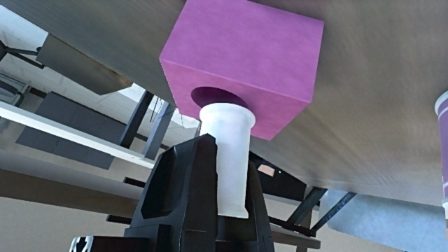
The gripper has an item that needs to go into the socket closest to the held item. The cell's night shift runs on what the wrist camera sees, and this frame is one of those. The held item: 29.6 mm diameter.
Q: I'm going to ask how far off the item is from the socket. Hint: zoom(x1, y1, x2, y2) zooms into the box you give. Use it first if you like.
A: zoom(140, 40, 330, 230)
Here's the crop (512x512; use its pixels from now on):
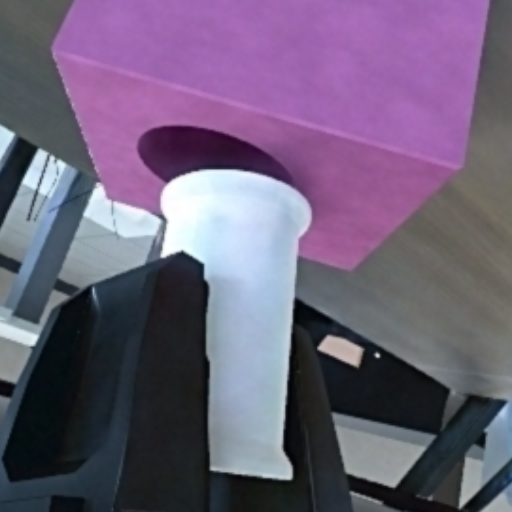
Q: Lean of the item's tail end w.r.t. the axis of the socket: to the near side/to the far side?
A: Near side
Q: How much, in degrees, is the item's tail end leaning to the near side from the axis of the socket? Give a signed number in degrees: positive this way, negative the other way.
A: 5
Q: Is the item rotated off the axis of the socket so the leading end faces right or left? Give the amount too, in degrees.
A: 8 deg left
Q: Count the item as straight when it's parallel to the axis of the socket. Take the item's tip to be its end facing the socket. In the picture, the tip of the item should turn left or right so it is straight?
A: right
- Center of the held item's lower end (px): x=236, y=207
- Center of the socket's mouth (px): x=215, y=172
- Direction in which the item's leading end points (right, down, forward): [0.12, -0.90, 0.41]
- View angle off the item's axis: 63 deg
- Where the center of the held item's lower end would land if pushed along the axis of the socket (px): x=243, y=181
